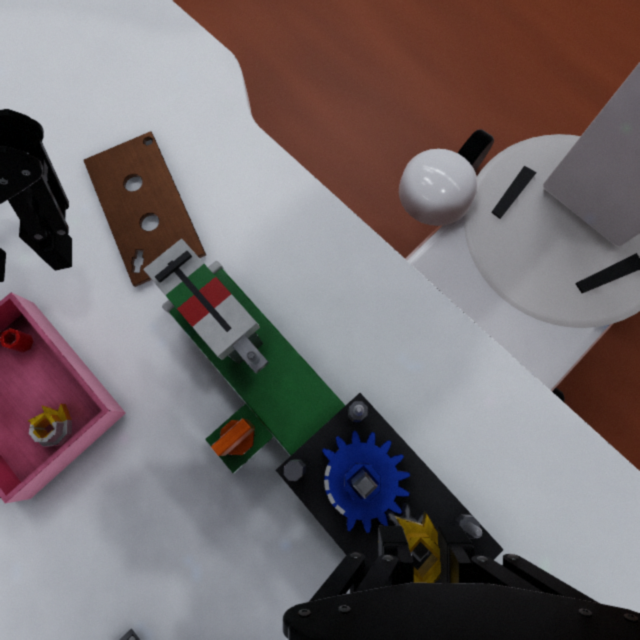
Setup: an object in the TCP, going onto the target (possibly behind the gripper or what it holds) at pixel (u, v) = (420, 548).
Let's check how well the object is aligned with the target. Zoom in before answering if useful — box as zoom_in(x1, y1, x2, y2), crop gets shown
zoom_in(330, 470, 480, 620)
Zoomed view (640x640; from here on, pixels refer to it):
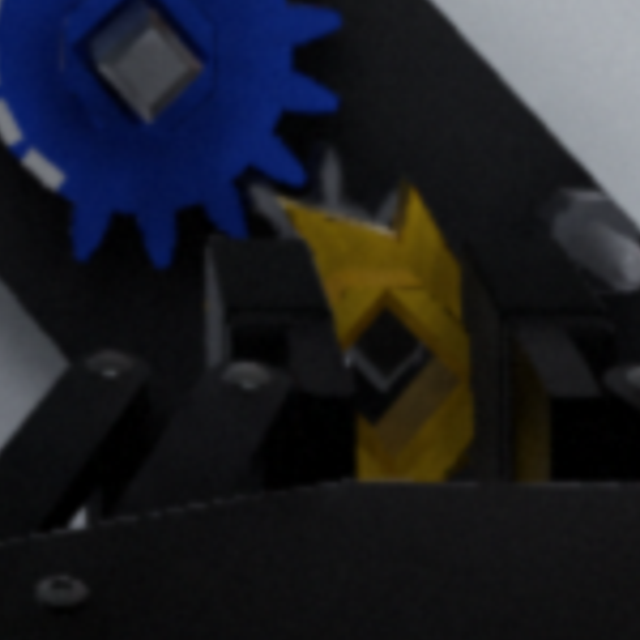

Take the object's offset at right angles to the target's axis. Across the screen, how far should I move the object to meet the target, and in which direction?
3.0 mm to the right

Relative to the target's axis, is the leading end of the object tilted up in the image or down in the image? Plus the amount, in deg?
down, 0.1°

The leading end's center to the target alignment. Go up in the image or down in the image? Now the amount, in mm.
down, 0.4 mm
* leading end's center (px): (367, 351)
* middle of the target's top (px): (384, 336)
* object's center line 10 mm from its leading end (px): (384, 375)
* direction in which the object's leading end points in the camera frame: [0.03, 0.24, 0.97]

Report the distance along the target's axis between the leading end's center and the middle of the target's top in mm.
Hard to tell when looking along the axis: about 1 to 25 mm. A side view would help.
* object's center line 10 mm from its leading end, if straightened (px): (384, 375)
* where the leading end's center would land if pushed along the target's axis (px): (352, 331)
